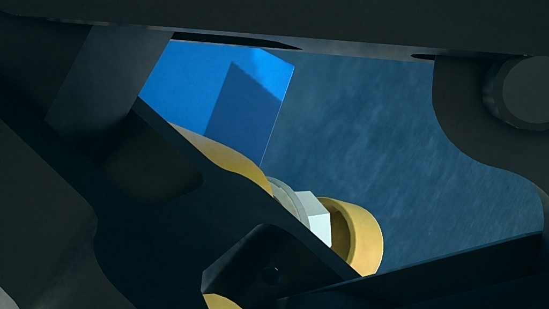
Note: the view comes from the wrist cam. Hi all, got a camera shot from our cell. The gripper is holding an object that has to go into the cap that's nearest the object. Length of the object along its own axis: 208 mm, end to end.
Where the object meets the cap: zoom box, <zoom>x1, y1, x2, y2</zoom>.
<zoom>240, 129, 420, 309</zoom>
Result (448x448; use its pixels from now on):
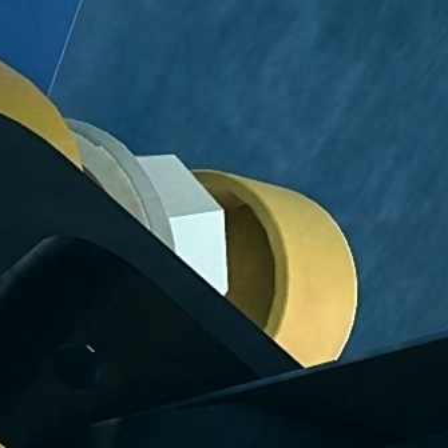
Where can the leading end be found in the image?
(147, 247)
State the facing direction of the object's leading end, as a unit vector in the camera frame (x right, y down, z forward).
[0.63, 0.01, 0.77]
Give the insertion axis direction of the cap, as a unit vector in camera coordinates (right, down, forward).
[0.65, 0.21, 0.73]
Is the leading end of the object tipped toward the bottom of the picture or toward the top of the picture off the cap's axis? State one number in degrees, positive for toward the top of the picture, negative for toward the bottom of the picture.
12
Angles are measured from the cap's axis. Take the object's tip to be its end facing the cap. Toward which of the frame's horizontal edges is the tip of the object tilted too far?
Toward the top edge
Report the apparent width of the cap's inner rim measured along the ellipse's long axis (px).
199
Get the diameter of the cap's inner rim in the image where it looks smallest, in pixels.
159
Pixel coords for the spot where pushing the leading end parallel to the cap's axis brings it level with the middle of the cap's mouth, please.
(209, 258)
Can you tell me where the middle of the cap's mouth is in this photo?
(191, 280)
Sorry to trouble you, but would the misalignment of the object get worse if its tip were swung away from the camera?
Yes
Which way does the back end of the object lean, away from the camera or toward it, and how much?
Toward the camera, 3 degrees.
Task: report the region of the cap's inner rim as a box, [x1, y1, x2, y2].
[115, 183, 275, 381]
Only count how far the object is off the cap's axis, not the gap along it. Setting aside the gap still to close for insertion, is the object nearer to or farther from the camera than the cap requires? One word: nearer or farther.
nearer
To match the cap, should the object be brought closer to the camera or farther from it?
Farther
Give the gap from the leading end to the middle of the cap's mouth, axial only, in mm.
13.1
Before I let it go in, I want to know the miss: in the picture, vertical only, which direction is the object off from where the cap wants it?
Up
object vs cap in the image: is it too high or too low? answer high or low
high
